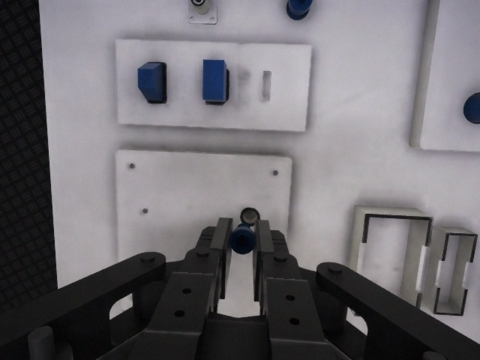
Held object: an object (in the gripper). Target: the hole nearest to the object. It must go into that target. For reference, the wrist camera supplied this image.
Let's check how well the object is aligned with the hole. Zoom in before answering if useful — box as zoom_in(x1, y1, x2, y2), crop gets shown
zoom_in(190, 160, 290, 260)
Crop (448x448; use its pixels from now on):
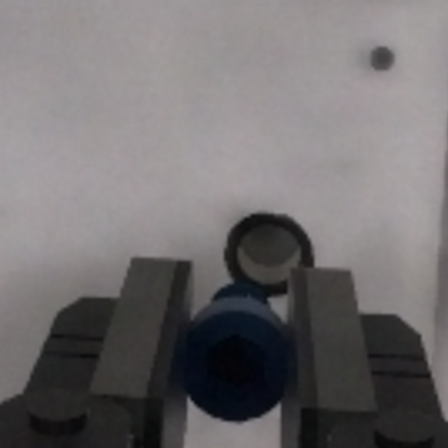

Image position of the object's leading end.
(239, 311)

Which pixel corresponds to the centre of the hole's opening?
(268, 255)

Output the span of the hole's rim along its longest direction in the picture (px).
63

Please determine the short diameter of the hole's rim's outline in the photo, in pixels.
60

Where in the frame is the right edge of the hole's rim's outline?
(300, 257)

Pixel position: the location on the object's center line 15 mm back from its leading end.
(237, 339)

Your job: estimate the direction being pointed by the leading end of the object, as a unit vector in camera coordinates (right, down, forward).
[0.03, -0.06, 1.00]

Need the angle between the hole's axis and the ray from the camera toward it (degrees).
17

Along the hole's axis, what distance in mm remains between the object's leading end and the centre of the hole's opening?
20.7 mm

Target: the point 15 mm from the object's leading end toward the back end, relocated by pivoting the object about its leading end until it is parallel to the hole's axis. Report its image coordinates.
(235, 353)

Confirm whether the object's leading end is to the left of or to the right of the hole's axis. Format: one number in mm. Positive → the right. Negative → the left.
-3.3

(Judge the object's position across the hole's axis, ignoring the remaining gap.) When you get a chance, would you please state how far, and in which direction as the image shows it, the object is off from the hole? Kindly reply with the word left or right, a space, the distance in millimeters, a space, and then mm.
left 3.3 mm

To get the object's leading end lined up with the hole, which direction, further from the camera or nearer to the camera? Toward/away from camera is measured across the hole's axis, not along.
nearer

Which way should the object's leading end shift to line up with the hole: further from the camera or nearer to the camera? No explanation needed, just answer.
nearer

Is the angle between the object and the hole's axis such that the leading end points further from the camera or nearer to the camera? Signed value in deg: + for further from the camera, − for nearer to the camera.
7
